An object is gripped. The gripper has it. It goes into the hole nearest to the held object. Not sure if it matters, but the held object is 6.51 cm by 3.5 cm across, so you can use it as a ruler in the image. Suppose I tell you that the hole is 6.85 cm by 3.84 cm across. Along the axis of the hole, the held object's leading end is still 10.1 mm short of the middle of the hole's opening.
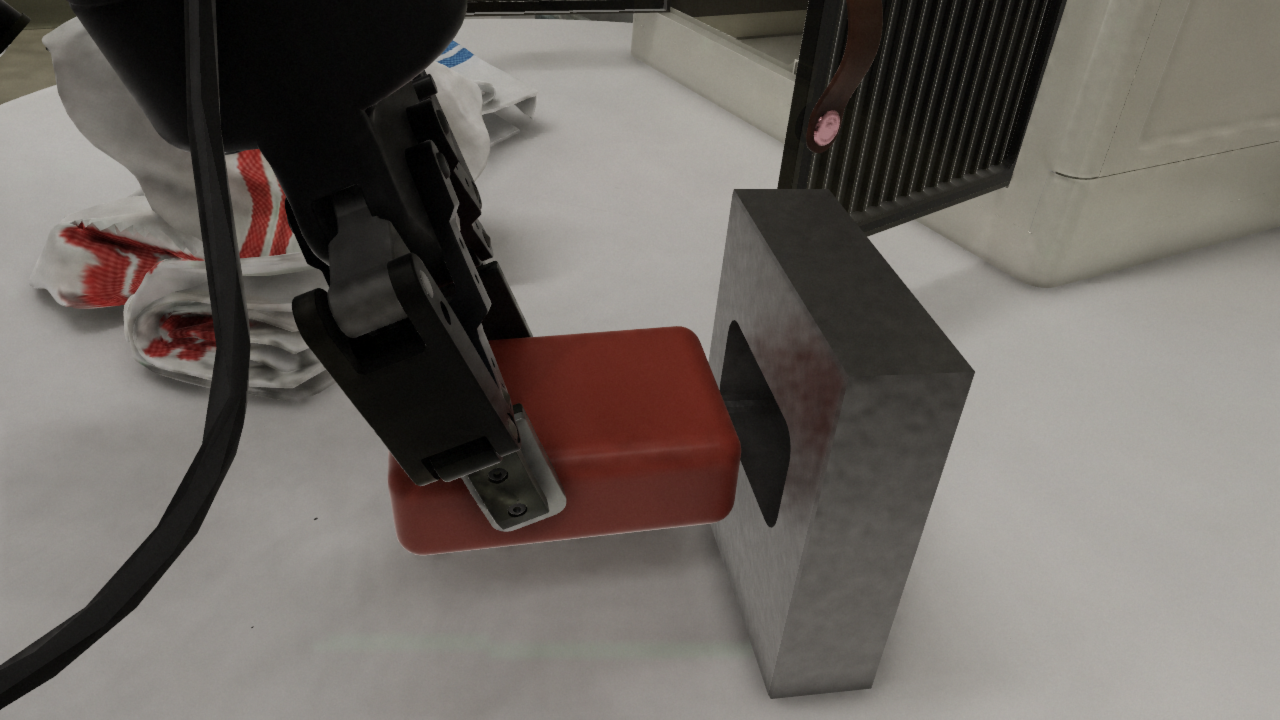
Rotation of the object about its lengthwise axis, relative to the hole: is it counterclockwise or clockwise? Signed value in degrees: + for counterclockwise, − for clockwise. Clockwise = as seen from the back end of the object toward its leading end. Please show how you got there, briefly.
Across its leading end, its midline runs from (713, 451) to (720, 383)
Matched to the hole, that would run from (713, 452) to (720, 381)
So it's rolled about 3° clockwise
Answer: -3
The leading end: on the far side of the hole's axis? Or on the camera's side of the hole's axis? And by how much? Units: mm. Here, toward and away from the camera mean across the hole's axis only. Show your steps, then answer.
Leading end at (716, 418), hole at (751, 418)
Gap along the axis ≈ 10.1 mm
Pushed straight in, it lands at (747, 416)
Its miss has a component of 3.4 px away from the camera
Scale that way ≈ 0.94 px/mm
Offset = 3.4 / 0.94 = 3.6 mm
Answer: 3.6 mm to the far side
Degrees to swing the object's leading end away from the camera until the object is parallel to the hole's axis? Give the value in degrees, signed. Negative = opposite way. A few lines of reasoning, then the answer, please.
If it were straight, the object would be seen about 75° from end-on
It's seen about 76° from end-on
Its back end leans 76 - 75 = 1° away from the camera, so its leading end points towards the camera
Answer: +1
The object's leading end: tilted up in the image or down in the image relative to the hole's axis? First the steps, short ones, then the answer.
Leading end at (716, 418)
50 mm back along its center line: (559, 432)
If it were straight, that would be at (559, 425)
The difference has a component of 7.5 px down in the image
At about 3.26 px/mm, that's 7.5 / 3.26 = 2.3 mm
Its back end leans asin(2.3 / 50) = 3° that way, so its leading end points up in the image
Answer: Up
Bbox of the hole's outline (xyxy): [717, 310, 794, 540]
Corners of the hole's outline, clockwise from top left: (731, 310), (794, 438), (772, 540), (717, 403)
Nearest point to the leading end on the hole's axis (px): (720, 420)
